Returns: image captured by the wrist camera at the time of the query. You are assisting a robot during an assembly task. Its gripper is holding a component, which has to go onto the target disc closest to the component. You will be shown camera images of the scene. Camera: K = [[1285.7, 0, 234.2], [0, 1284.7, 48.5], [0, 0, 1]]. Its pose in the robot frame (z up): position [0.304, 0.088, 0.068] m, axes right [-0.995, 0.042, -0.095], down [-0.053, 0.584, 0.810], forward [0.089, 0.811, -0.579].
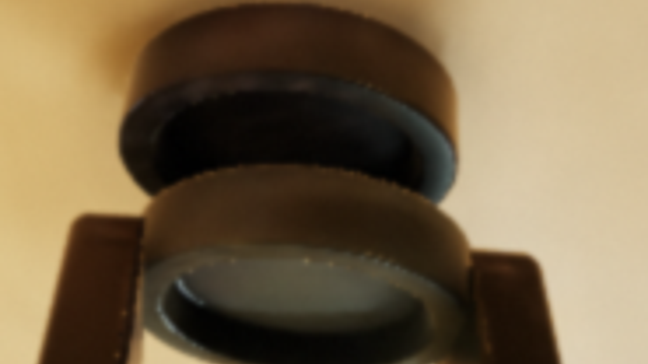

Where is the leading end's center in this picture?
[302, 246]

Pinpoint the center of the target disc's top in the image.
[285, 166]

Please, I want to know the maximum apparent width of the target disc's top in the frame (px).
342

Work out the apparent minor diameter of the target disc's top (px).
174

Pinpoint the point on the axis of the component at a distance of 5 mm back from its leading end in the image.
[298, 296]

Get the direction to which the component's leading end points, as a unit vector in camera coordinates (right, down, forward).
[0.11, -0.82, 0.57]

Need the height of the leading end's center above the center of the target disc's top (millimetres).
5

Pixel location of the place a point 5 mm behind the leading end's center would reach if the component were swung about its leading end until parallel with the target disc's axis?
[299, 295]

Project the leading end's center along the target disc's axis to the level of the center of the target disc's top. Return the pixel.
[305, 202]

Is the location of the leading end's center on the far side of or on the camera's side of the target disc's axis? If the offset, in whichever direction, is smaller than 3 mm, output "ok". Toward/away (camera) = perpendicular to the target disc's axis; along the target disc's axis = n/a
far side

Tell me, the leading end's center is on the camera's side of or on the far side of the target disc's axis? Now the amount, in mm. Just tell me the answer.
6 mm to the far side

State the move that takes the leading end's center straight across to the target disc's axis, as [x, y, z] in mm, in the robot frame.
[1.9, -6.5, 0.0]

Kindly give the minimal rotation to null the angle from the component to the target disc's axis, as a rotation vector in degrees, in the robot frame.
[1, -1, 0]

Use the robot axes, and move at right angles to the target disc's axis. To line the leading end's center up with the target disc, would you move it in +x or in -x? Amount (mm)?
2 mm +x

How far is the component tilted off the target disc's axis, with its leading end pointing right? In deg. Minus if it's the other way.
+1

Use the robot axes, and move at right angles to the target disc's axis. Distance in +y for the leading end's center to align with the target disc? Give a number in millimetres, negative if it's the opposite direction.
-6

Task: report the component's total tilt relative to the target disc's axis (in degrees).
1
